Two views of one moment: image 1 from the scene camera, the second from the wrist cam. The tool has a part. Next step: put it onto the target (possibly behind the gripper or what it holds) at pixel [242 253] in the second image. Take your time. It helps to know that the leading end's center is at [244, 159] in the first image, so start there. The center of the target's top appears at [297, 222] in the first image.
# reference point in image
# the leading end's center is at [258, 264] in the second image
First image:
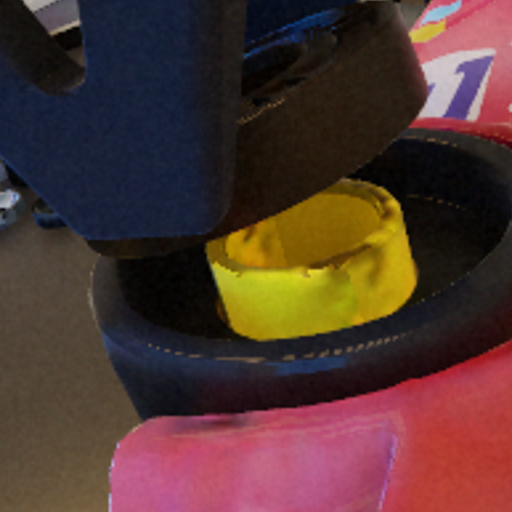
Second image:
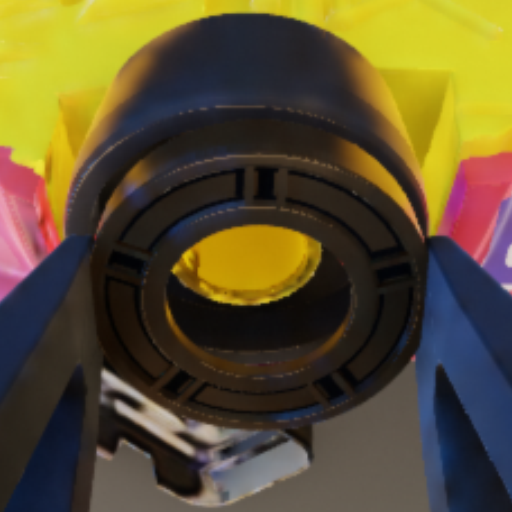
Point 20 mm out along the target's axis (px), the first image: [247, 41]
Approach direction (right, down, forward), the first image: [0.34, 0.88, 0.34]
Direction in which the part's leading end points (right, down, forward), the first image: [0.48, 0.85, 0.20]
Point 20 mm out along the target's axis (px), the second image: [237, 376]
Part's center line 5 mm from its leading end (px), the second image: [258, 288]
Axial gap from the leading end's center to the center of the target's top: 7 mm
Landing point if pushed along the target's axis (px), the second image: [259, 225]
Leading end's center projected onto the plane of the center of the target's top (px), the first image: [260, 214]

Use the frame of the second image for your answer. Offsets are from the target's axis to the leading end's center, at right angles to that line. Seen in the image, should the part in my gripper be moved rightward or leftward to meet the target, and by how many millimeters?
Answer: Leftward, 2 mm

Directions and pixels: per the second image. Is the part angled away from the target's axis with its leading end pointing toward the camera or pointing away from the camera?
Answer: Away

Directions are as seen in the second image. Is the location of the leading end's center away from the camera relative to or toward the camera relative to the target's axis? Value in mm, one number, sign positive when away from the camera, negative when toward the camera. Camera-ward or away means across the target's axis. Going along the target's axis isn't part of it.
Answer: -5

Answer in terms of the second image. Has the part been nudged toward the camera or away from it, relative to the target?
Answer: Toward it

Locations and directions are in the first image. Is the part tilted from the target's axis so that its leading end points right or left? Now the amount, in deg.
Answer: Right, 9.6°

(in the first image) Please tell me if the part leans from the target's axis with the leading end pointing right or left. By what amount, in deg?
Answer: Right, 9.6°
